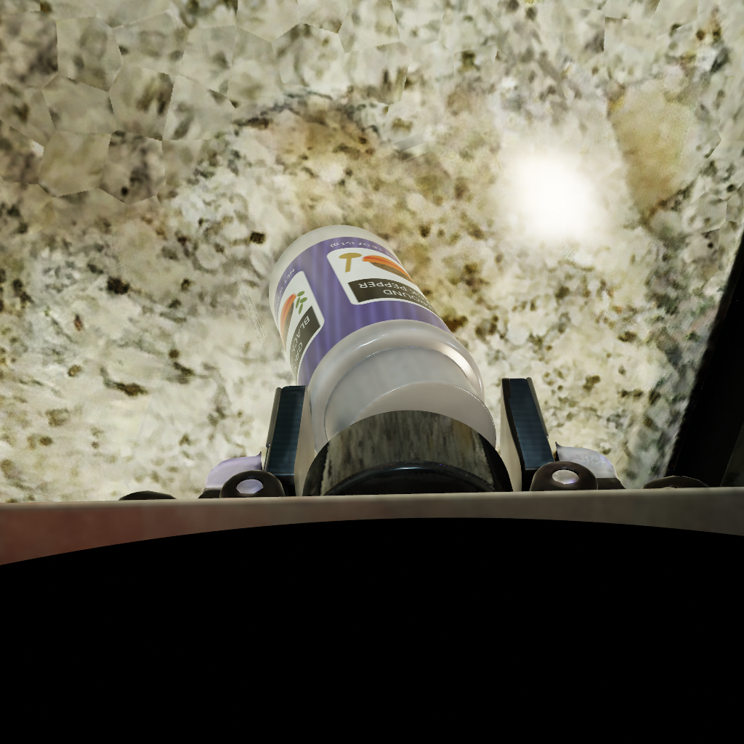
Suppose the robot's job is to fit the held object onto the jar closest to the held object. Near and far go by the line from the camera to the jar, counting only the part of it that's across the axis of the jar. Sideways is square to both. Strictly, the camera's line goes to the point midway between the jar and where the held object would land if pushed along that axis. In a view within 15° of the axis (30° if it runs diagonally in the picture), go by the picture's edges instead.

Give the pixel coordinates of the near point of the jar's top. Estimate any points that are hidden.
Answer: (390, 390)
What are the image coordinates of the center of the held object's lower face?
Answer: (407, 503)
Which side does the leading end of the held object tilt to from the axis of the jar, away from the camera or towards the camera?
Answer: Away
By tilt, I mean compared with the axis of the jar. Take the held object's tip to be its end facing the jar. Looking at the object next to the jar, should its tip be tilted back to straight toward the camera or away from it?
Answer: Its tip should be tilted back toward the camera.
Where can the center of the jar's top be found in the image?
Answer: (419, 453)
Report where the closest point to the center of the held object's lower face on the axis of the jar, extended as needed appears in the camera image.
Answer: (443, 502)
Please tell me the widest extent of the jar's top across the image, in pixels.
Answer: 164 px
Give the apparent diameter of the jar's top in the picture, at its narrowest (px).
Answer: 130 px
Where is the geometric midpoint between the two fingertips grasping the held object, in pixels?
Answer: (403, 411)
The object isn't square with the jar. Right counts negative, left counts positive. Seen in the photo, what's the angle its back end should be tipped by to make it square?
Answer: -11°
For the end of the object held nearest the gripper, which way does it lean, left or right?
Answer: left
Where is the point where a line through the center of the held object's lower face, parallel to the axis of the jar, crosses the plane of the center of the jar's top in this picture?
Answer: (385, 454)
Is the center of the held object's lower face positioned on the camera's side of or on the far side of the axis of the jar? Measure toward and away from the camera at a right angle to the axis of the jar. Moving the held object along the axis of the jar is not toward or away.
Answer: Camera's side
